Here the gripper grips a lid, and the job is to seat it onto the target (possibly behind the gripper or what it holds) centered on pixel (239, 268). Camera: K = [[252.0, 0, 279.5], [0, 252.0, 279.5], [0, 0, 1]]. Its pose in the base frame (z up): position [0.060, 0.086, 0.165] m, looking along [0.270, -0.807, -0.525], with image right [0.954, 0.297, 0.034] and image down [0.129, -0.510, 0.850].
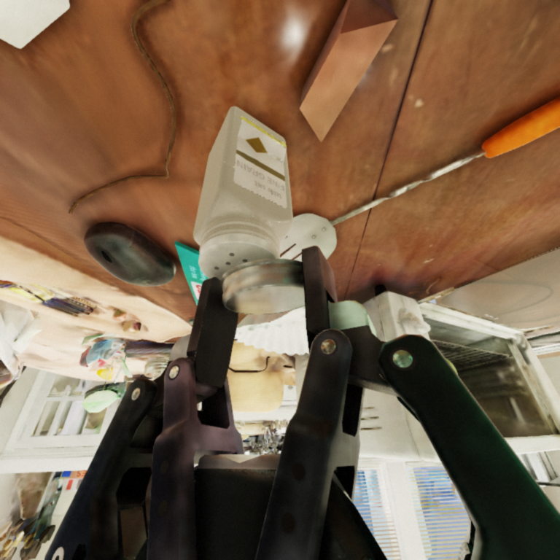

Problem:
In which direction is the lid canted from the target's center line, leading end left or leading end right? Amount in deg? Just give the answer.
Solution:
left, 4.9°

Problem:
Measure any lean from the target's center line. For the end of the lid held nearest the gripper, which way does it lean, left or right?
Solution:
right

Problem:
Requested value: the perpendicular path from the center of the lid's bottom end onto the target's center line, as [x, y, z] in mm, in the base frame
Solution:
[-13.3, -4.0, 0.0]

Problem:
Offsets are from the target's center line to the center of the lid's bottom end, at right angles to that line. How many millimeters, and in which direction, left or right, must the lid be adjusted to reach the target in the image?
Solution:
13.9 mm, left

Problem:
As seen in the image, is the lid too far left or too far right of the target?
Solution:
Too far right

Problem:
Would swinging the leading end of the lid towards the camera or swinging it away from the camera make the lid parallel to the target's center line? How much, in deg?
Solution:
away, 9.0°

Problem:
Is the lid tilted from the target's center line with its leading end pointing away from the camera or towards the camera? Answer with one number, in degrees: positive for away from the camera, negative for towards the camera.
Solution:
-9.0

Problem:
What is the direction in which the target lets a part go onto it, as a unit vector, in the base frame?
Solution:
[0.00, 0.00, -1.00]

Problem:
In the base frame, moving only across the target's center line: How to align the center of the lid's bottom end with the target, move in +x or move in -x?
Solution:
-x

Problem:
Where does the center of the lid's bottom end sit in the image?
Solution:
(268, 279)

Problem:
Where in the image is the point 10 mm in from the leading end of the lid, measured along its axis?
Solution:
(270, 299)

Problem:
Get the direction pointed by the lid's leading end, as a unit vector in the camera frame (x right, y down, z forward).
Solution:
[-0.10, -0.92, 0.38]

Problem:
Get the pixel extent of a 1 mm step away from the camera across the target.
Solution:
1.2

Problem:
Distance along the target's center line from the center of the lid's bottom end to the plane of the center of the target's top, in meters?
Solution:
0.0068 m

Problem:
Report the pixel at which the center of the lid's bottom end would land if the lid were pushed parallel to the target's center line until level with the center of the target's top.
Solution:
(268, 267)

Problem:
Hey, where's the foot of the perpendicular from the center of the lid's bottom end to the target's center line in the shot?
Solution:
(239, 280)
